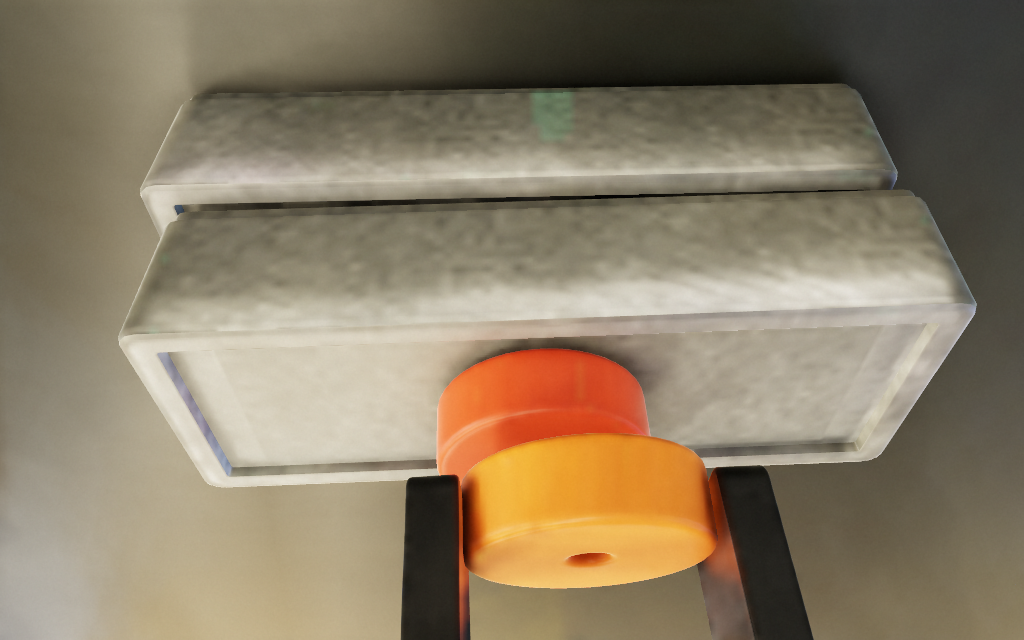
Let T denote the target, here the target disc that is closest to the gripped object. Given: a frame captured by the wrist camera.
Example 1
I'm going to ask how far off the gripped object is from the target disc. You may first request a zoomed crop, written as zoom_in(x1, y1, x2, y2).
zoom_in(350, 90, 900, 640)
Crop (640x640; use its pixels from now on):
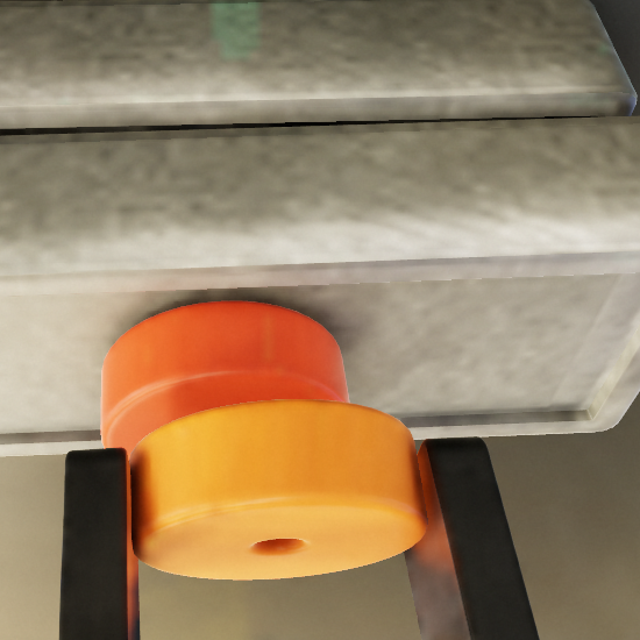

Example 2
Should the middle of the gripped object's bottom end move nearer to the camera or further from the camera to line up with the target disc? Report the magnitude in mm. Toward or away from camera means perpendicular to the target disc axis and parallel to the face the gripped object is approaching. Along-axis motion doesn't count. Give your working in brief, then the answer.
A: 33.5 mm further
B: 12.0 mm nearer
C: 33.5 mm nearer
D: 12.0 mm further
Leading end at (269, 450), target disc at (226, 441)
Gap along the axis ≈ 8.0 mm
Pushed straight on, it lands at (264, 392)
Its miss has a component of 45.4 px nearer to the camera
Scale that way ≈ 3.78 px/mm
Offset = 45.4 / 3.78 = 12.0 mm
So: D

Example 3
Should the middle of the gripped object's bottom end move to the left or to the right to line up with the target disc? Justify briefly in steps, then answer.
Leading end at (269, 450), target disc at (226, 441)
Gap along the axis ≈ 8.0 mm
Pushed straight on, it lands at (264, 392)
Its miss has a component of 41.3 px to the right
Scale that way ≈ 7.71 px/mm
Offset = 41.3 / 7.71 = 5.4 mm
So: Left

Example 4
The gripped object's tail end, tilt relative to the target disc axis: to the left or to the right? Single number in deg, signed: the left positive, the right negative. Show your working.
Leading end at (269, 450)
10 mm back along its center line: (277, 533)
If it were straight, that would be at (277, 530)
The difference has a component of 0.4 px to the right
At about 8.75 px/mm, that's 0.4 / 8.75 = 0.0 mm
Its tail end leans asin(0.0 / 10) = 0° that way
So: 0

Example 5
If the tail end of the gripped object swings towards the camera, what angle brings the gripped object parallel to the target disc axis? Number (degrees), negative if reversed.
+8

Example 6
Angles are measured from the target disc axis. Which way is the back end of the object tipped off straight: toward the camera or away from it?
The back end is tipped away from the camera.

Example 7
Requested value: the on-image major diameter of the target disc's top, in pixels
252

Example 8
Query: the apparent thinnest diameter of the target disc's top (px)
119

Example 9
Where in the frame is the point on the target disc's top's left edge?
(101, 449)

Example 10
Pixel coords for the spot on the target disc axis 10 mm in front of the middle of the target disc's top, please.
(231, 510)

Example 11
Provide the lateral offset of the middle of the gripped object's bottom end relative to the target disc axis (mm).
13.1
